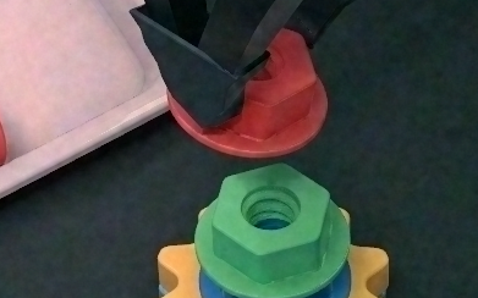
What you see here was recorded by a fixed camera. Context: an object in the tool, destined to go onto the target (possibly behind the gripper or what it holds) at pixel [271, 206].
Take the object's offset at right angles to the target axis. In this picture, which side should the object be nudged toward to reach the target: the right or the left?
It should be nudged toward the right.
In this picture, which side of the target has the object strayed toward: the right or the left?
It has strayed toward the left.
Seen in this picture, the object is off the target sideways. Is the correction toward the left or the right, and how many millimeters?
Toward the right, 5 mm
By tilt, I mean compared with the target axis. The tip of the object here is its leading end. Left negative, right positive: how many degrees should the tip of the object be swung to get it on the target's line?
10°
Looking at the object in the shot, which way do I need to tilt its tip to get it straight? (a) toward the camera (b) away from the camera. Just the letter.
b
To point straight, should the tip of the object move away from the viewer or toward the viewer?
away
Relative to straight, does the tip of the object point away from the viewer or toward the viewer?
toward
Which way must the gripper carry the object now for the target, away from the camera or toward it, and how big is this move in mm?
Toward the camera, 7 mm.
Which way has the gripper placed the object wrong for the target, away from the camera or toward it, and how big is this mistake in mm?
Away from the camera, 7 mm.
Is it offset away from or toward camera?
Away
